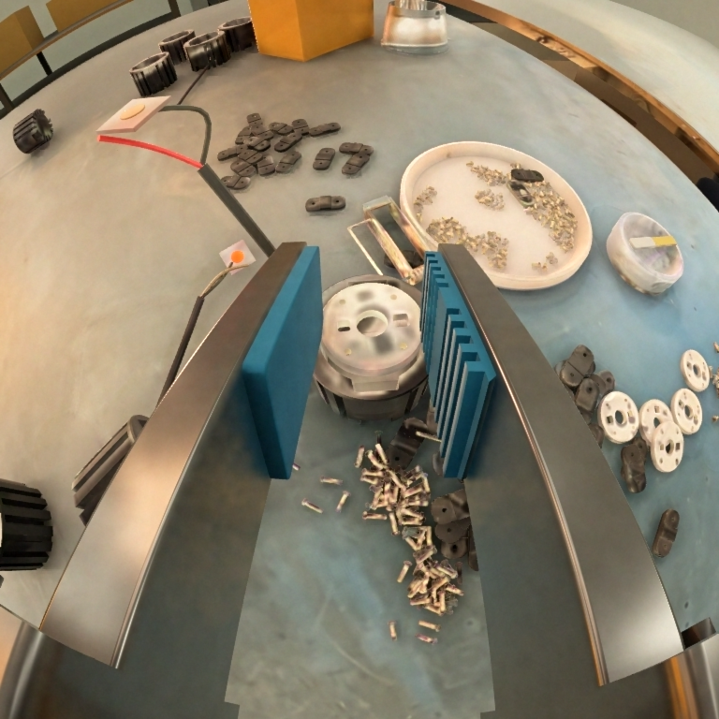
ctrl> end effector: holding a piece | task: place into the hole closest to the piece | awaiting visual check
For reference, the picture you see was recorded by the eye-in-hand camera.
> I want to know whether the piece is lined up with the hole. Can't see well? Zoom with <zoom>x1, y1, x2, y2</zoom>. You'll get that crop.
<zoom>260, 210, 590, 540</zoom>
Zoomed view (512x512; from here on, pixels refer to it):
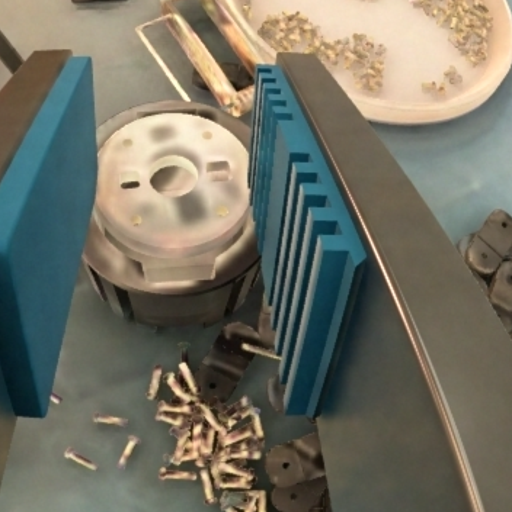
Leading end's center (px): (173, 185)
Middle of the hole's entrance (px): (172, 189)
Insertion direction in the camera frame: [0.04, 0.38, 0.92]
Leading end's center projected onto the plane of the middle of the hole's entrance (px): (174, 260)
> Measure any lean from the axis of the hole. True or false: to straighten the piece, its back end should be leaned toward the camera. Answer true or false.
true
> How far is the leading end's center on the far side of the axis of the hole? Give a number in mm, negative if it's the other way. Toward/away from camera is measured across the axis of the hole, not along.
-17.2
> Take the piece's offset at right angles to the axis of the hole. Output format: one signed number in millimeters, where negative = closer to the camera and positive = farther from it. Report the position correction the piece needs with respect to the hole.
17.2
